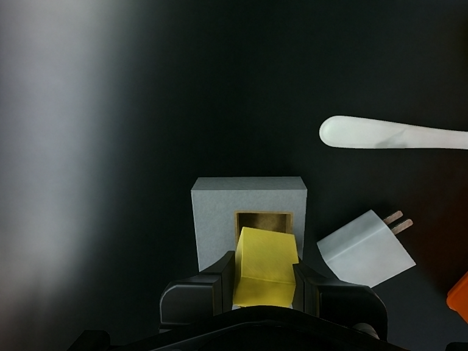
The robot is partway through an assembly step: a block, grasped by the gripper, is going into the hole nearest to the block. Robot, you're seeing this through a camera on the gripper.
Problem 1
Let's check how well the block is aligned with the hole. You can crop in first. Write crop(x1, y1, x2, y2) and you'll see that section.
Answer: crop(170, 200, 320, 350)
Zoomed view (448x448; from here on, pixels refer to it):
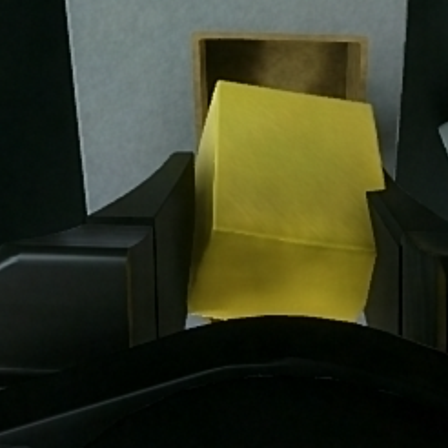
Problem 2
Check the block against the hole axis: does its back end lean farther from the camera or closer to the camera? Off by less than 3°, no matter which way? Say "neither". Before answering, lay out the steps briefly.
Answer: Leading end at [277, 138]
30 mm back along its center line: [283, 265]
If it were straight, that would be at [284, 234]
The difference has a component of 36.9 px farther from the camera
At about 4.05 px/mm, that's 36.9 / 4.05 = 9.1 mm
Its back end leans asin(9.1 / 30) = 18° that way, so its leading end points closer to the camera
=> farther
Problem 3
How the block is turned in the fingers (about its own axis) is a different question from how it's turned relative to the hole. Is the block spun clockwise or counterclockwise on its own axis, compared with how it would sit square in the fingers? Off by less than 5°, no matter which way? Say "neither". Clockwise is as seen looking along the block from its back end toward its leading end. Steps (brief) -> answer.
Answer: Across its leading end, its midline runs from [203, 127] to [350, 149]
Square in the fingers, that would run from [202, 137] to [353, 139]
So it's rolled about 13° clockwise
=> clockwise
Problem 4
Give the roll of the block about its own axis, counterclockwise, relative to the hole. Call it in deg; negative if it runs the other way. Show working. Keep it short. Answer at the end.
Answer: Across its leading end, its midline runs from [203, 127] to [350, 149]
Matched to the hole, that would run from [202, 137] to [353, 139]
So it's rolled about 12° clockwise
=> -12
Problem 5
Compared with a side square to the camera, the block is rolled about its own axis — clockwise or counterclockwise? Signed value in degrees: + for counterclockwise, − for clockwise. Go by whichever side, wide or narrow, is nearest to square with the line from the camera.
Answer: -15
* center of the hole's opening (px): [279, 109]
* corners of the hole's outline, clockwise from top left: [198, 38], [362, 38], [355, 177], [203, 174]
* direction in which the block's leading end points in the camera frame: [0.06, -0.61, 0.79]
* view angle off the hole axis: 34°
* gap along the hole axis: 11.6 mm
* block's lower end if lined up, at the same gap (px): [281, 138]
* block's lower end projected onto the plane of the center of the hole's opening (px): [275, 109]
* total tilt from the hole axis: 18°
